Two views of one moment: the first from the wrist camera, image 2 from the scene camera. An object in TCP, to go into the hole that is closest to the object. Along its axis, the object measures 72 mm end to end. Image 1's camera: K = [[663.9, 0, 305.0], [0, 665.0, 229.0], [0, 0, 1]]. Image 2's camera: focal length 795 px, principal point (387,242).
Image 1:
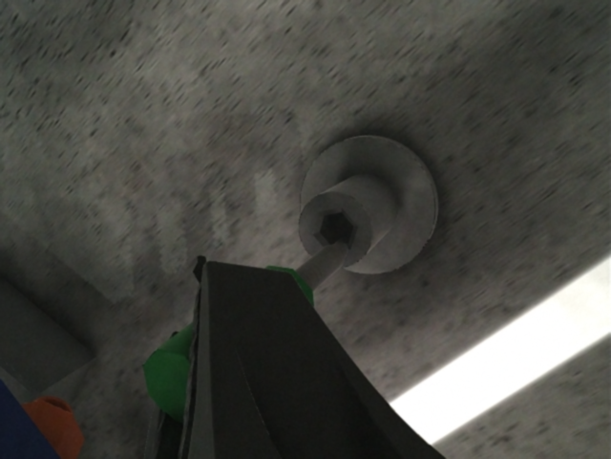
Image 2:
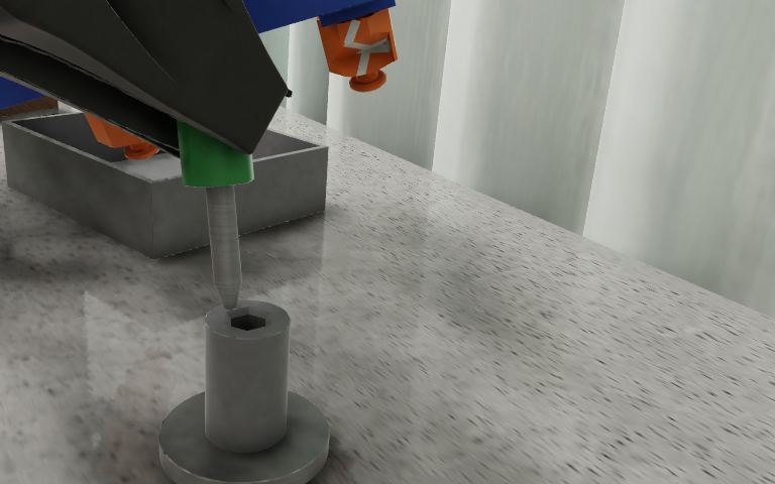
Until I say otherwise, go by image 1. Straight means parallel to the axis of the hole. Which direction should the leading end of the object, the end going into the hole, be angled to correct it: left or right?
left
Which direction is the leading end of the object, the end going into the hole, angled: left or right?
right
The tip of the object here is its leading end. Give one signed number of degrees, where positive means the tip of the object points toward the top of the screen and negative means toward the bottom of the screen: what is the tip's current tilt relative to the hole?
9
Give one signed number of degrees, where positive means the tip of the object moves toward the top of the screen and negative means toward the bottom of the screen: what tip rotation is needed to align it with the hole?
-9
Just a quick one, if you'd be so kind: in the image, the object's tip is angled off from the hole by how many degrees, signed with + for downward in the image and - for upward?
-9°
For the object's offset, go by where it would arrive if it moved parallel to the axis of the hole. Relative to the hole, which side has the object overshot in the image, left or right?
Right
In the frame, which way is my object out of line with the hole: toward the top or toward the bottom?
bottom
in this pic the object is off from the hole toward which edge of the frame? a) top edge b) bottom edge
b
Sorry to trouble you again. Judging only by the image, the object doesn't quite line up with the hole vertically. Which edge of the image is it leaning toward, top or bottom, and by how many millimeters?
Bottom, 4 mm
